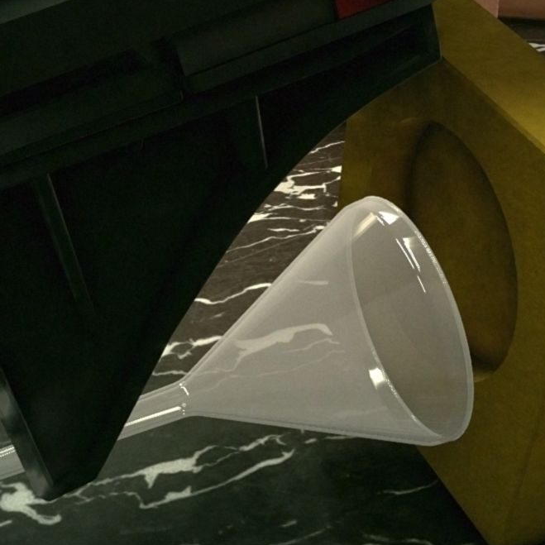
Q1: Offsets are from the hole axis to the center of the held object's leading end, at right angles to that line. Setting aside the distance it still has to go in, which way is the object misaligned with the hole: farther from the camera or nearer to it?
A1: Farther
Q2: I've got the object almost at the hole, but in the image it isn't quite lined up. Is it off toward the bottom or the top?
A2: bottom
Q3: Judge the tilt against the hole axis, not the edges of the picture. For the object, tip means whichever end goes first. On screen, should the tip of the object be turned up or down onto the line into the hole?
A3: down
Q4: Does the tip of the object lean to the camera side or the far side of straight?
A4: It leans to the camera side, by 6°.
